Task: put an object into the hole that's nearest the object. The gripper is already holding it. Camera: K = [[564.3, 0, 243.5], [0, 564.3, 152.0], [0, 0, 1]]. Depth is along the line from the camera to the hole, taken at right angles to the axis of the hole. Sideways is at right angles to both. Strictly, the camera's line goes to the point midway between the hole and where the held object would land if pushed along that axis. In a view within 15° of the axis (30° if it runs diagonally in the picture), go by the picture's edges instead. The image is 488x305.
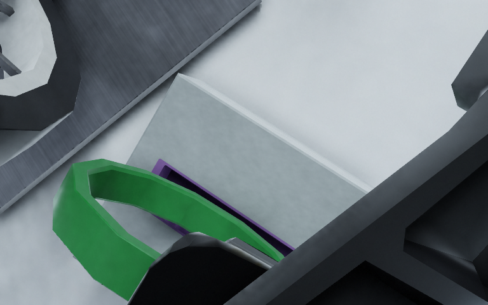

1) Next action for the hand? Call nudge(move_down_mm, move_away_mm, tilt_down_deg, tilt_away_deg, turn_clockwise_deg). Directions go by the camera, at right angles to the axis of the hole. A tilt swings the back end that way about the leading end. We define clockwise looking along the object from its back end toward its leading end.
nudge(4.3, 0.1, -4, 3, 1)
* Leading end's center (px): (210, 221)
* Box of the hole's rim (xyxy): [141, 164, 304, 298]
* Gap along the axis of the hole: 5.2 mm
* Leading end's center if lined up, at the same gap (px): (216, 232)
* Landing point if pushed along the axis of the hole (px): (215, 219)
